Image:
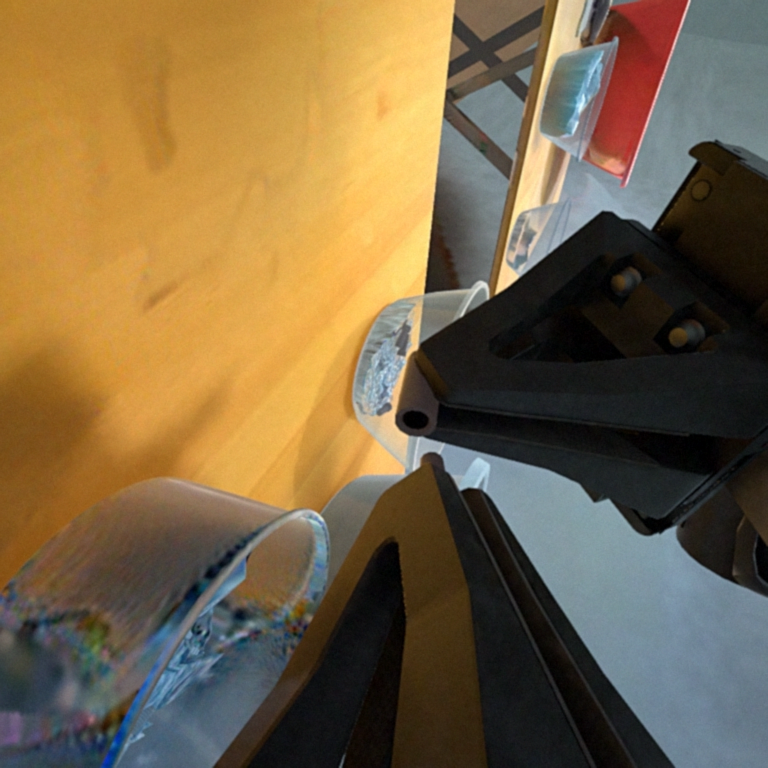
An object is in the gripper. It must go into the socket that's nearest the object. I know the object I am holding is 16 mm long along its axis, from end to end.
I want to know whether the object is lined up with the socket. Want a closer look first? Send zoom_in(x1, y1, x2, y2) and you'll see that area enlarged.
zoom_in(370, 380, 480, 490)
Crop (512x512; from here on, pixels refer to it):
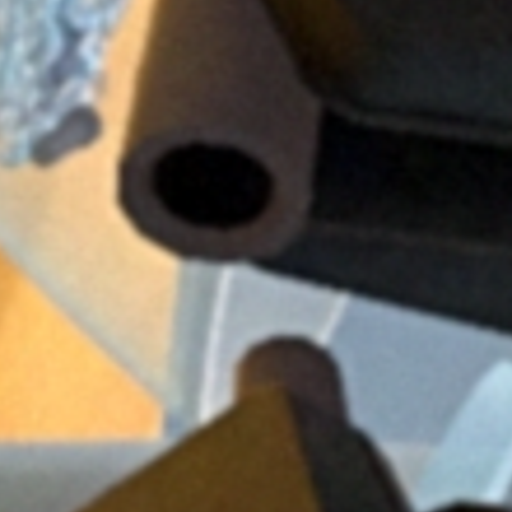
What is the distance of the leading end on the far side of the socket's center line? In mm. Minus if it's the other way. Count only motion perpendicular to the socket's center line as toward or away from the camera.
2.8
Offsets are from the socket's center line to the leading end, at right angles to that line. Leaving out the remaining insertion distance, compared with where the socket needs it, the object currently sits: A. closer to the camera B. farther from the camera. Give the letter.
B
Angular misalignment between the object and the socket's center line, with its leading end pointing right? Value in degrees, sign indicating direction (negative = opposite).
-7
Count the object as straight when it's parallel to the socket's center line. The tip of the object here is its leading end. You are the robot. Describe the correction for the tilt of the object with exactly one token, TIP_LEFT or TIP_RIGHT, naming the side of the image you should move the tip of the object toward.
TIP_RIGHT
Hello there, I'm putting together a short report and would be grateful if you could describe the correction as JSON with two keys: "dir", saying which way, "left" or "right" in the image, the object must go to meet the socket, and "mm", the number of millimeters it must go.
{"dir": "left", "mm": 4.5}
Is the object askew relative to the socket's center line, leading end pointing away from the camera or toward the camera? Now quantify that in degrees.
away, 11 deg
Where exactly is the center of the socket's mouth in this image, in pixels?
[210, 195]
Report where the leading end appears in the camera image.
[286, 378]
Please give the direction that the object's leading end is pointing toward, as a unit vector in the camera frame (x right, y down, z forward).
[0.03, -0.47, 0.88]
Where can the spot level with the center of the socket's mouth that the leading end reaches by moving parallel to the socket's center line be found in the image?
[303, 259]
